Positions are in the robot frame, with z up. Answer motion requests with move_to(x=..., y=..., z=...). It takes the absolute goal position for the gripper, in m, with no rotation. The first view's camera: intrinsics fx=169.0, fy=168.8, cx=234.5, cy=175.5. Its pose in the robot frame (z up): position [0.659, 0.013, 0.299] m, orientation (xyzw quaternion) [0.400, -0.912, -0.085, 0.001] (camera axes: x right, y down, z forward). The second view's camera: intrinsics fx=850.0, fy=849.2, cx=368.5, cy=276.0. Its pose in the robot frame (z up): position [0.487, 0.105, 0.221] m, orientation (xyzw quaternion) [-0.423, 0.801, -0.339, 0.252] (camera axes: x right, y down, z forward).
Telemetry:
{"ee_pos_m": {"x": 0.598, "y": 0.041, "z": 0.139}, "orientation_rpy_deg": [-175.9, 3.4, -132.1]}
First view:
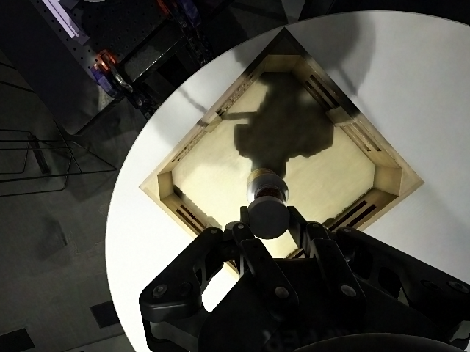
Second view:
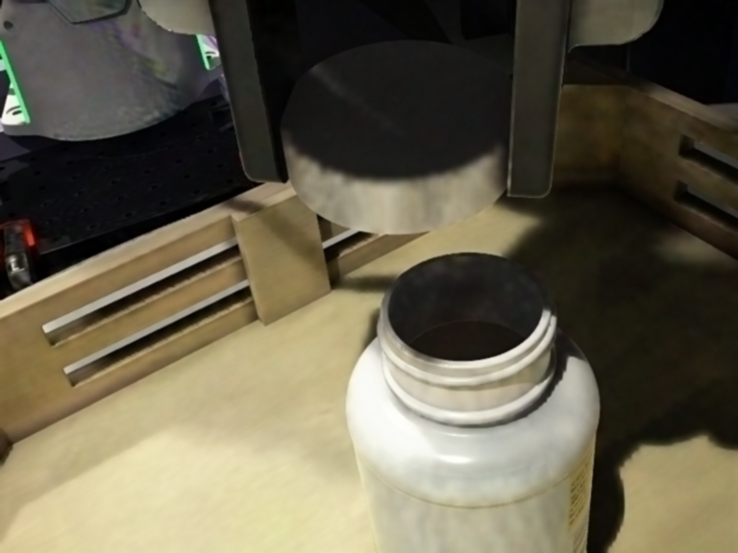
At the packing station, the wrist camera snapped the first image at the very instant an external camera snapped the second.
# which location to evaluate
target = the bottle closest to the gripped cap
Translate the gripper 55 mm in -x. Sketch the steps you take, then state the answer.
Now at {"x": 0.598, "y": 0.041, "z": 0.139}
Move by {"x": -0.055, "y": 0.000, "z": 0.000}
x: 0.598 - 0.055 = 0.543
y: 0.041 + 0.000 = 0.041
z: 0.139 + 0.000 = 0.139
Answer: move_to(x=0.543, y=0.041, z=0.139)
